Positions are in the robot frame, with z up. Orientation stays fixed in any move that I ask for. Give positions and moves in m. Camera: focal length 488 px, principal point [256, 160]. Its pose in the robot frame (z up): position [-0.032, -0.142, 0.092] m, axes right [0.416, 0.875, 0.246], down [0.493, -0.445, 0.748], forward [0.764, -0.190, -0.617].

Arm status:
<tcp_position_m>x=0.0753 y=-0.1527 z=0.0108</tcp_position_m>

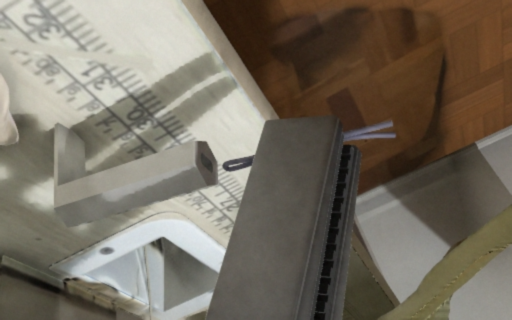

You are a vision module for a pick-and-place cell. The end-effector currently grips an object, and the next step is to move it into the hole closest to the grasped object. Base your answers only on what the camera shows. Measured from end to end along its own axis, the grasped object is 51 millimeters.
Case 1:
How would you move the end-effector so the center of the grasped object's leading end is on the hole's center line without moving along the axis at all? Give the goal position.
x=0.0724 y=-0.1524 z=0.0094

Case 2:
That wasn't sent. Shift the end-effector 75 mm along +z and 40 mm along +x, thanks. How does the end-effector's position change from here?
x=0.0400 y=0.0000 z=0.0750
